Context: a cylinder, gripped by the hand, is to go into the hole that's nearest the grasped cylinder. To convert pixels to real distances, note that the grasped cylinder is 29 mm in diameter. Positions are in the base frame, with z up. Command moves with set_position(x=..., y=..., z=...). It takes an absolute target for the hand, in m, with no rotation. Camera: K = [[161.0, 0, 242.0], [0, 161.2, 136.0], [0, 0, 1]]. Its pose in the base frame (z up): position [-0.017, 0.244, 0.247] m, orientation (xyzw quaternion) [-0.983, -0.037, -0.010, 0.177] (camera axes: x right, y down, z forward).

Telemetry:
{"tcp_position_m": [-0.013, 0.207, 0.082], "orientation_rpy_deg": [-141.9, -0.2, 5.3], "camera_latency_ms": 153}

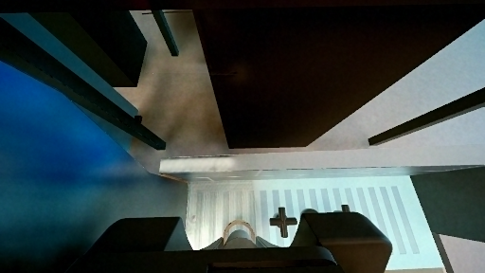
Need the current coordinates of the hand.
[-0.013, 0.207, 0.082]

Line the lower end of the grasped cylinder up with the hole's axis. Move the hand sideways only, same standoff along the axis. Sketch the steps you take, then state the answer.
Now at [-0.013, 0.207, 0.082]
Move by [0.000, 0.002, 0.000]
x: -0.013 + 0.000 = -0.013
y: 0.207 + 0.002 = 0.209
z: 0.082 + 0.000 = 0.082
Final answer: set_position(x=-0.013, y=0.209, z=0.082)

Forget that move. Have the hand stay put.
set_position(x=-0.013, y=0.207, z=0.082)
